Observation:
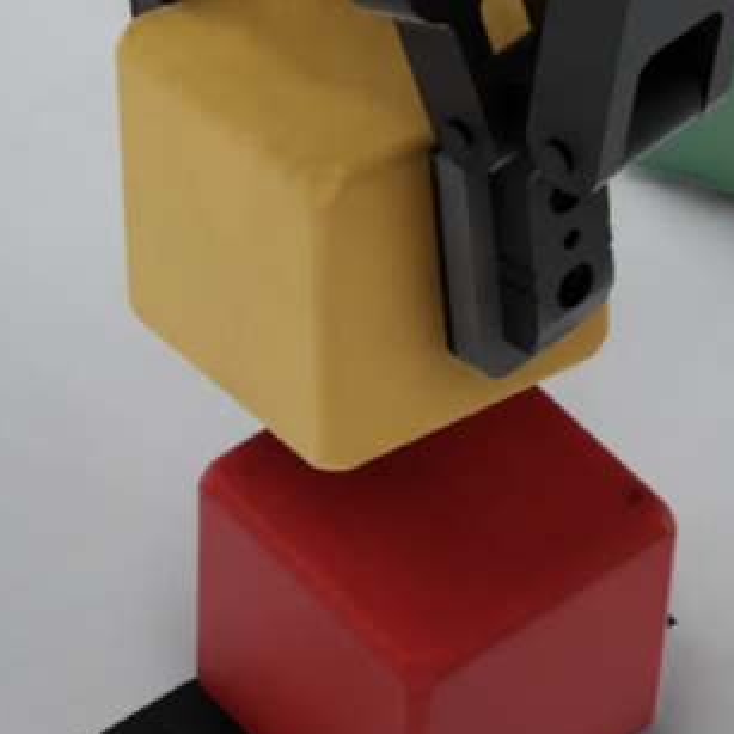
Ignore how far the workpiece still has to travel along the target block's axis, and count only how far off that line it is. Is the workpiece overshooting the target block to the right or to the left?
left
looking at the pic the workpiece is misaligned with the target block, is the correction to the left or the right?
to the right
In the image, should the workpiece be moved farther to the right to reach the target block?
Yes
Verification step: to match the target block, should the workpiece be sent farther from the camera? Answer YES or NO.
NO
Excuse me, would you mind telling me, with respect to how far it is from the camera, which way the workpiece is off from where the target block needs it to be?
Too far from the camera
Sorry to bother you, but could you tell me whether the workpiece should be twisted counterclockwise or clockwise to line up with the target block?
Counterclockwise
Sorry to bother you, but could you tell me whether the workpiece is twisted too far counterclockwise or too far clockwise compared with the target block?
Clockwise
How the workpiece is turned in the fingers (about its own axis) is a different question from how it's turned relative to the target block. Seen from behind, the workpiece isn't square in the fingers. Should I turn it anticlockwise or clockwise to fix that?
anticlockwise
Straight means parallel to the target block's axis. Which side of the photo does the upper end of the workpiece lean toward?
The left.
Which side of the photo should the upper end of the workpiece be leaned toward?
The right.
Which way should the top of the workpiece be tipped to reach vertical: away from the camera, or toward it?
toward
